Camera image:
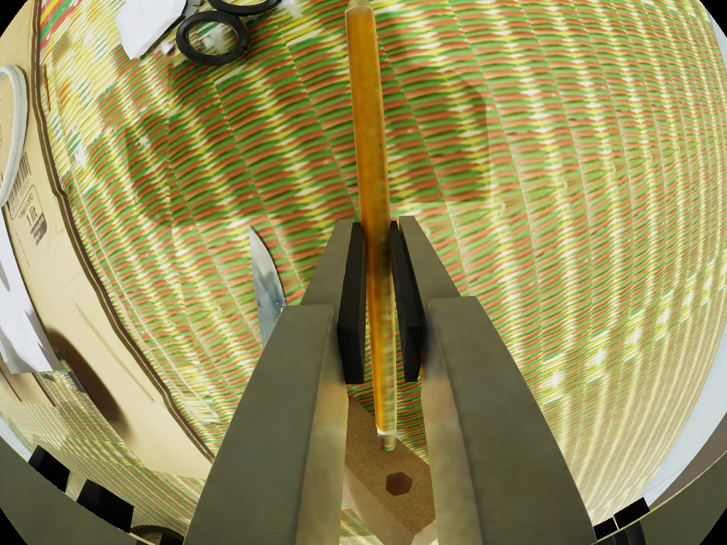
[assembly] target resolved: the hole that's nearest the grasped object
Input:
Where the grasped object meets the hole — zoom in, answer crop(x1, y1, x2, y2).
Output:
crop(330, 395, 480, 545)
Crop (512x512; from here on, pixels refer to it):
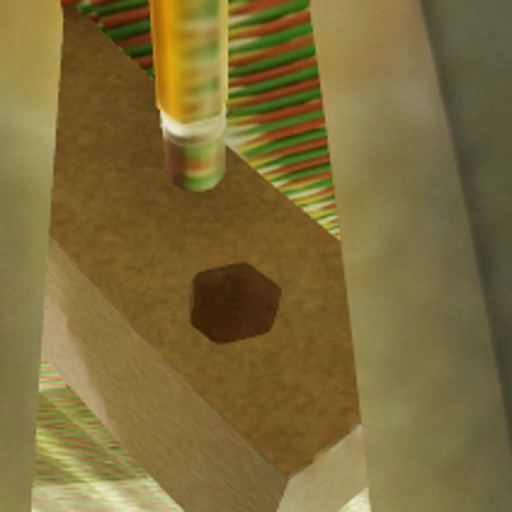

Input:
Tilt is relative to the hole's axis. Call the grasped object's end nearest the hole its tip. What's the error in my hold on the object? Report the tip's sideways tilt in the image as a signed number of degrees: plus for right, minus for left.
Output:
3.4°

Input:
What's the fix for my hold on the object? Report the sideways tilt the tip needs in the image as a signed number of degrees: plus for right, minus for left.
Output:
-3.4°

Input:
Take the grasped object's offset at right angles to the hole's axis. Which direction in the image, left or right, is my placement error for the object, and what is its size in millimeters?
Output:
Left, 6.0 mm

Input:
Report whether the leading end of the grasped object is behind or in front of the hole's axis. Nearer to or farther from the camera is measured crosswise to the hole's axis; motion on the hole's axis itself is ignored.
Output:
behind

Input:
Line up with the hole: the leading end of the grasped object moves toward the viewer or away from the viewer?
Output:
toward

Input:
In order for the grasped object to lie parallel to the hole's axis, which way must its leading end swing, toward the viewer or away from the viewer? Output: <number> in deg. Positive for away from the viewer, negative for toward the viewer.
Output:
0.8

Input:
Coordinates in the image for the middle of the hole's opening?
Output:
[232, 302]

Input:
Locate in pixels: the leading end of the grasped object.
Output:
[195, 174]

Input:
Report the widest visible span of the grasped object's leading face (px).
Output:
58 px

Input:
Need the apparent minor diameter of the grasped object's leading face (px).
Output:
43 px

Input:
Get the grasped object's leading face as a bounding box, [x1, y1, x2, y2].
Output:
[167, 153, 224, 196]

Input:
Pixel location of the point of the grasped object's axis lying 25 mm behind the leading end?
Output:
[190, 30]

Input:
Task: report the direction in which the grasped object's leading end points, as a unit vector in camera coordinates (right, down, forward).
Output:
[0.07, 0.94, 0.32]

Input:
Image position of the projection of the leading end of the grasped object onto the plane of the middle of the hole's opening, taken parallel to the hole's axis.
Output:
[189, 271]

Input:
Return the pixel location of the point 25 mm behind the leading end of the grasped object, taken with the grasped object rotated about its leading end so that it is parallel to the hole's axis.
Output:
[204, 33]
